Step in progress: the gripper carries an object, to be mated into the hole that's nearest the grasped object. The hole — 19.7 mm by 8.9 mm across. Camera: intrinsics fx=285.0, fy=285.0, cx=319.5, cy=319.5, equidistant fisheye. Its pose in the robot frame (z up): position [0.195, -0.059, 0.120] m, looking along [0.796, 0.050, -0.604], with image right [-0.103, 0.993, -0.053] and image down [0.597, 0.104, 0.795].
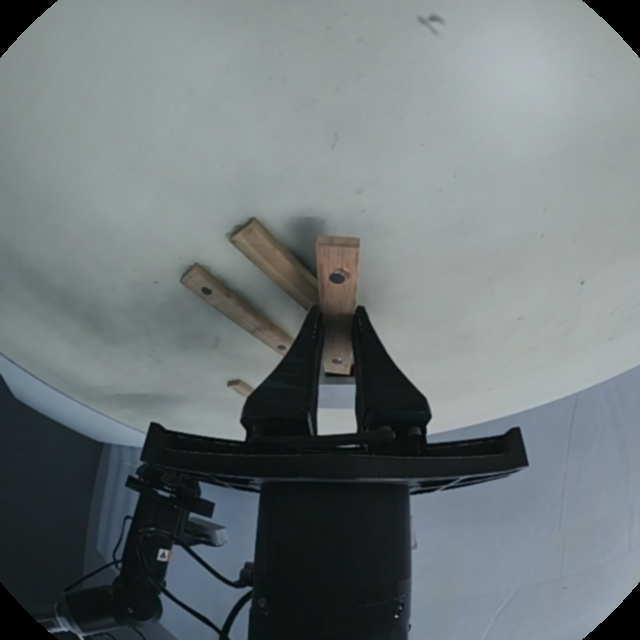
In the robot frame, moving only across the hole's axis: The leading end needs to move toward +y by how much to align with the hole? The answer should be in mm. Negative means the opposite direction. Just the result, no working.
3.2
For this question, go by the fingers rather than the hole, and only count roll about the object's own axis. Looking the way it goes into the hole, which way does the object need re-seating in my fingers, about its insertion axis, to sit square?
Counterclockwise
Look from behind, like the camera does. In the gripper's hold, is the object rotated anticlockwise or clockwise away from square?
It's rotated clockwise by 7 degrees.
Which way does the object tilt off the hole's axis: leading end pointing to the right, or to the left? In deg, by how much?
0 deg
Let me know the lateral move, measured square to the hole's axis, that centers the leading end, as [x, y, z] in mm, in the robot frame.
[-0.5, 3.2, -2.1]
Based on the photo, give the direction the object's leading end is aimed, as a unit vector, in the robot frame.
[0.99, 0.15, 0.00]
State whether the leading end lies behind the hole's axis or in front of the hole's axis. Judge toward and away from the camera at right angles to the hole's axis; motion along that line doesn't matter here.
In front
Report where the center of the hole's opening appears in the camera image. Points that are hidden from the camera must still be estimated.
(341, 370)
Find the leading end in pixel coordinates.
(337, 368)
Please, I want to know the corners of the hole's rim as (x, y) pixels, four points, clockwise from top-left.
(328, 365), (355, 365), (355, 376), (328, 375)
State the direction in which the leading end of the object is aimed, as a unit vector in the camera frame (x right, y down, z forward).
[0.05, 0.61, 0.79]
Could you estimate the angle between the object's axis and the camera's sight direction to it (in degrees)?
28
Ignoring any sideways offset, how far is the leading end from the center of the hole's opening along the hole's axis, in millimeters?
6.7 mm
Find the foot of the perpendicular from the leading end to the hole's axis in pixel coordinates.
(342, 366)
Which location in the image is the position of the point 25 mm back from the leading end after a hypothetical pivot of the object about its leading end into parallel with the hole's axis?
(337, 350)
